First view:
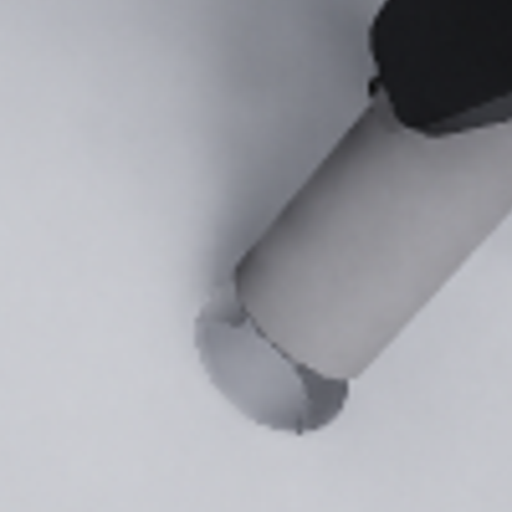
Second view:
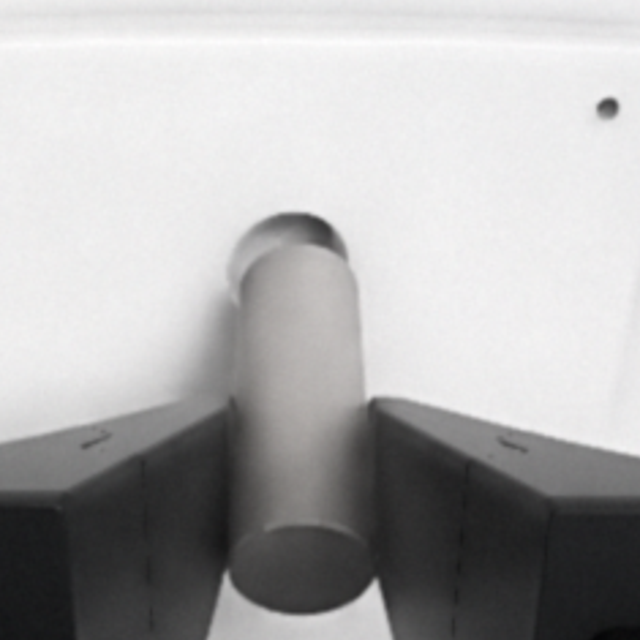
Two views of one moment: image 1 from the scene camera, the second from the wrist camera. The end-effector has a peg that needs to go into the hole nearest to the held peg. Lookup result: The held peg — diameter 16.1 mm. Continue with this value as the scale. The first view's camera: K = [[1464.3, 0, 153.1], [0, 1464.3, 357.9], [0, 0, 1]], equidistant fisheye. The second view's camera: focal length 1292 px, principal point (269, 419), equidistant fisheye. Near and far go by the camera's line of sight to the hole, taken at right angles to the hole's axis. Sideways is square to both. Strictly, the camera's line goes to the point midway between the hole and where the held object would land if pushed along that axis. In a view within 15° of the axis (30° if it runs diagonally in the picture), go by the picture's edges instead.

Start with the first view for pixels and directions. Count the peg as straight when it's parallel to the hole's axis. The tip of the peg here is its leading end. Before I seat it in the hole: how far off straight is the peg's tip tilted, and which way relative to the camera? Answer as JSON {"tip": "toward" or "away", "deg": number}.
{"tip": "toward", "deg": 17.4}
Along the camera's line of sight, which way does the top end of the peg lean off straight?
Away from the camera
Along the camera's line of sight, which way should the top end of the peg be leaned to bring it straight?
Toward the camera
